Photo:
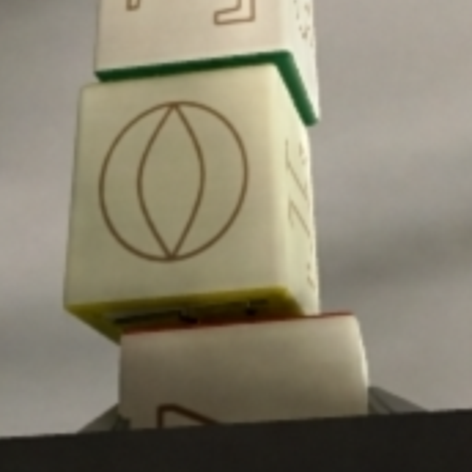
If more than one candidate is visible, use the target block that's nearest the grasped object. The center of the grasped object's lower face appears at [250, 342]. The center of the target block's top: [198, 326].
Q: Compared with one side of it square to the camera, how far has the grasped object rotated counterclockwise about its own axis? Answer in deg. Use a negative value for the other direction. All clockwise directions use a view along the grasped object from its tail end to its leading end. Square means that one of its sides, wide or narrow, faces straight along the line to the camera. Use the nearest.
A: 6
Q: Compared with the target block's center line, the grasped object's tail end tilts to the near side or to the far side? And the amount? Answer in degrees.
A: 0°
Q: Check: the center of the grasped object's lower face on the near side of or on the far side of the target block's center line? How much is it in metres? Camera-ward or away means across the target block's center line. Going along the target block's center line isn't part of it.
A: 0.0001 m to the near side
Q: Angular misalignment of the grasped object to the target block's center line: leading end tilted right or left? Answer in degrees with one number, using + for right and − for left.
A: -1
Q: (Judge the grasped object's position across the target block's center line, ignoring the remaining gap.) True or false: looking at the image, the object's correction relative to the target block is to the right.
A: False
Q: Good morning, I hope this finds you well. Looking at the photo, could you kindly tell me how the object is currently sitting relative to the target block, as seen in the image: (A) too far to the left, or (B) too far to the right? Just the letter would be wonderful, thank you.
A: B
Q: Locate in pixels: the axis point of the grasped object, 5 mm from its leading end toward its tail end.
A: [252, 385]
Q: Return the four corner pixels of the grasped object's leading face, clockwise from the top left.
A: [117, 329], [356, 308], [365, 354], [162, 371]
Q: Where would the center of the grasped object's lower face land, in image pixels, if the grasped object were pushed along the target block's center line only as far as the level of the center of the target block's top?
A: [250, 324]
